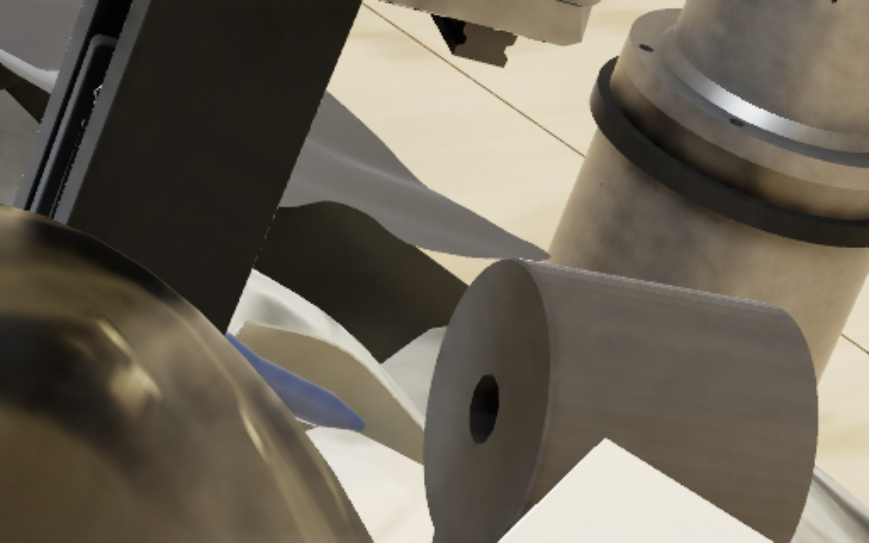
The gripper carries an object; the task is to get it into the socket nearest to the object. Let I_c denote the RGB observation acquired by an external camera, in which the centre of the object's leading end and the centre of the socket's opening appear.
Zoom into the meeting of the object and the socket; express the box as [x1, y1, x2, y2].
[200, 153, 590, 543]
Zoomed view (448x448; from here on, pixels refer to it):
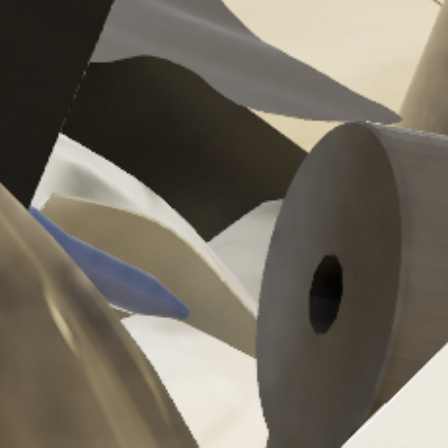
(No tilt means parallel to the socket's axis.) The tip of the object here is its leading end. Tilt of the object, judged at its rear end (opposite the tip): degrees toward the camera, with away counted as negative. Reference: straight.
7°
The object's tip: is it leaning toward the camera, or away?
away
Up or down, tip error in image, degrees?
Down 13°
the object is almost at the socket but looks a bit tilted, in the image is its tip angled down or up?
its tip is angled down.
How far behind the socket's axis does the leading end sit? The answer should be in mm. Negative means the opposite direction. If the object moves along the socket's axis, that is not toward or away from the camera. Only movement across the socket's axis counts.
-3.5
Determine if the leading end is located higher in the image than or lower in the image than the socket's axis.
lower
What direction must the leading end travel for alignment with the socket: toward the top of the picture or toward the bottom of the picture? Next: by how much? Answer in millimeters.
5.6 mm up
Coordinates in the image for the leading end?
[185, 313]
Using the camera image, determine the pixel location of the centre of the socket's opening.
[325, 294]
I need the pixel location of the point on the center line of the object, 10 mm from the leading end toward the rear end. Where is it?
[125, 287]
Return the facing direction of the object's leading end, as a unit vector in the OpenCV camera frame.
[0.80, 0.38, 0.46]
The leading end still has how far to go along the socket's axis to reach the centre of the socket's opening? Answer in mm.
21.6 mm
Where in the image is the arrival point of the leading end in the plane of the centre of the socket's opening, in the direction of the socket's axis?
[329, 335]
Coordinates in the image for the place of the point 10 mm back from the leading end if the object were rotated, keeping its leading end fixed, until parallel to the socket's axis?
[117, 303]
